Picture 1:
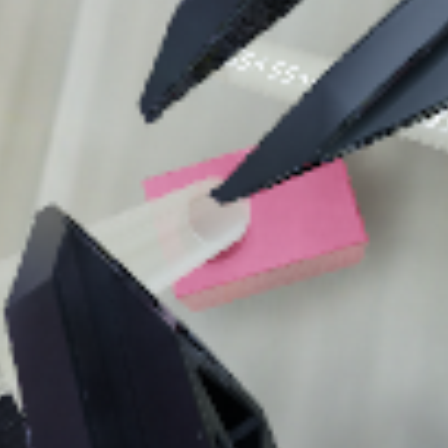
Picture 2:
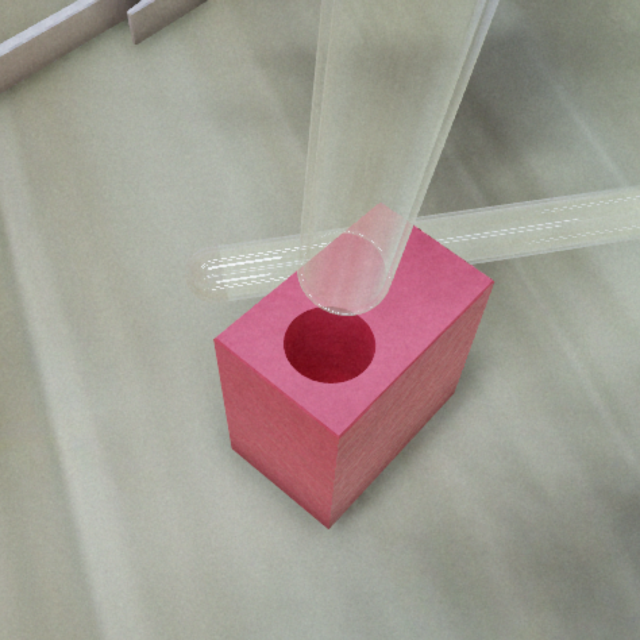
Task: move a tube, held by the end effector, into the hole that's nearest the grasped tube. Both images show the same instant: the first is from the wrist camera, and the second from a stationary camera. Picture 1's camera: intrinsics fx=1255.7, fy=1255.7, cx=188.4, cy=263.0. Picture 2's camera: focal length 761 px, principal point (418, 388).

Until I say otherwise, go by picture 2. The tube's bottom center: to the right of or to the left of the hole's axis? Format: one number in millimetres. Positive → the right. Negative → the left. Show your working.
Bottom at (344, 271), hole at (329, 343)
Gap along the axis ≈ 18.2 mm
Pushed straight in, it lands at (339, 335)
Its miss has a component of 8.6 px to the right
Scale that way ≈ 5.65 px/mm
Offset = 8.6 / 5.65 = 1.5 mm
Final answer: 1.5
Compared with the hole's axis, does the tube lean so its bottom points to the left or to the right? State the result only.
Left
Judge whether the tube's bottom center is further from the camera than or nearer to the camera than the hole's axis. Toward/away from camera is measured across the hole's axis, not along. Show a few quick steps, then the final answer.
Bottom at (344, 271), hole at (329, 343)
Gap along the axis ≈ 18.2 mm
Pushed straight in, it lands at (339, 335)
Its miss has a component of 8.8 px further from the camera
Scale that way ≈ 4.68 px/mm
Offset = 8.8 / 4.68 = 1.9 mm
Final answer: Further
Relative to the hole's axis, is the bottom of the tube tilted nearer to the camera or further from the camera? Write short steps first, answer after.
If it were straight, the tube would be seen about 39° from end-on
It's seen about 23° from end-on
Its tail end leans 39 - 23 = 16° nearer to the camera, so its bottom points further from the camera
Final answer: Further
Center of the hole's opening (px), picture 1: (212, 227)
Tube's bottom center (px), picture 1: (216, 212)
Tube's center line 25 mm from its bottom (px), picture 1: (192, 224)
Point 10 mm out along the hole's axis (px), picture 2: (332, 310)
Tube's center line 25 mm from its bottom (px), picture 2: (362, 195)
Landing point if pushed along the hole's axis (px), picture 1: (222, 224)
